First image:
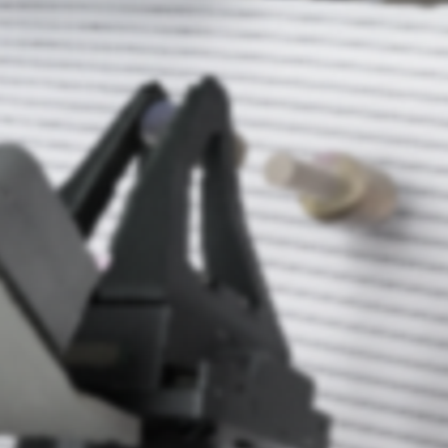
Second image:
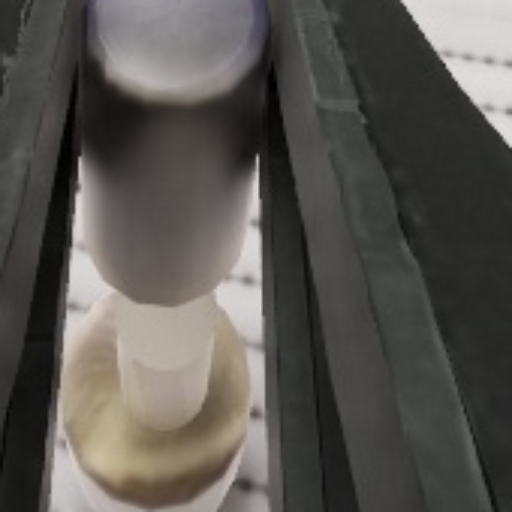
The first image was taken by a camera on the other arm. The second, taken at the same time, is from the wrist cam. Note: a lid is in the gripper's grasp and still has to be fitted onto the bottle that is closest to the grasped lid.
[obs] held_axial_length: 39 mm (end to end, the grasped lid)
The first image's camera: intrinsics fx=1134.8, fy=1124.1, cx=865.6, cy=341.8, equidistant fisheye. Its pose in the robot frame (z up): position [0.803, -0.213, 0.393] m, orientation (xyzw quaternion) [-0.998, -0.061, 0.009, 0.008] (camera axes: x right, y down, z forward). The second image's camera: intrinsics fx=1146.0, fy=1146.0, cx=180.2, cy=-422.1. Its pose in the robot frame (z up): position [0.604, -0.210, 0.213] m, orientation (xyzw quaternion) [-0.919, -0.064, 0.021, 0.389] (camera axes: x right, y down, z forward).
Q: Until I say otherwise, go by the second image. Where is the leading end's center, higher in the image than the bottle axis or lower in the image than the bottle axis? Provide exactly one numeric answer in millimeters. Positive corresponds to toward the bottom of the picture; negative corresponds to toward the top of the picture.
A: 0
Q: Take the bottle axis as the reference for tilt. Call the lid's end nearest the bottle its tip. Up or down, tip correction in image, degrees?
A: Up 4°
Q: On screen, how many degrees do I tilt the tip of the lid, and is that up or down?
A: 4°, up
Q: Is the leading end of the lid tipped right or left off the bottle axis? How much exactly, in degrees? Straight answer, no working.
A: left, 1 degree
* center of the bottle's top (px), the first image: (278, 169)
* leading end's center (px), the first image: (227, 154)
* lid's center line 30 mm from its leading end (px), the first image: (175, 130)
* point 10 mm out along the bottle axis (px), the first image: (263, 164)
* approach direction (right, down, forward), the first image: [0.02, 0.02, 1.00]
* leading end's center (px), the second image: (164, 219)
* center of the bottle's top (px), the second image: (165, 308)
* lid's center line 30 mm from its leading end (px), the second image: (174, 66)
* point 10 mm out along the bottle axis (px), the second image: (165, 282)
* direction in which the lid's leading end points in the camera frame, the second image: [-0.03, 0.76, 0.65]
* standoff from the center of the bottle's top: 32 mm
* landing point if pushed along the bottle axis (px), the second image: (164, 311)
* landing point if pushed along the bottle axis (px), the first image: (277, 170)
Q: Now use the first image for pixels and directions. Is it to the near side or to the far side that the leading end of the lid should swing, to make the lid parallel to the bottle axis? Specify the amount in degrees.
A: 0 degrees
